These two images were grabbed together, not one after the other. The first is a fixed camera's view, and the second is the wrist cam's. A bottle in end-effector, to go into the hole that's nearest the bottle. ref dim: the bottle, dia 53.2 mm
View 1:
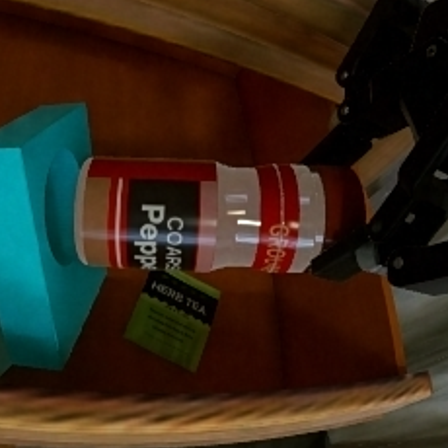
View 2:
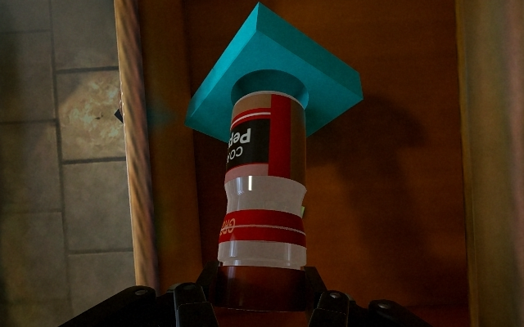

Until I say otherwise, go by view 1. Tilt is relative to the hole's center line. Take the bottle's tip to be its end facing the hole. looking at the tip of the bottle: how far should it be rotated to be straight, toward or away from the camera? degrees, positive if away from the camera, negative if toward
+6°
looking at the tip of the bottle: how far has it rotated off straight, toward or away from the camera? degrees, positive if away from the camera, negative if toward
-6°
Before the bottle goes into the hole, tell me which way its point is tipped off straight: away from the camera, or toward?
Toward
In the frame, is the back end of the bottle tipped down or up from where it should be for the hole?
down
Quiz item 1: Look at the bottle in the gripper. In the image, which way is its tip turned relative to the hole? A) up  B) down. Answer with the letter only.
A
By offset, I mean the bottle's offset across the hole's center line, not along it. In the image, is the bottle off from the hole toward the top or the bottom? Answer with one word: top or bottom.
bottom
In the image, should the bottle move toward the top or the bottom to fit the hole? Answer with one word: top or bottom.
top
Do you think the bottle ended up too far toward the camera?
No
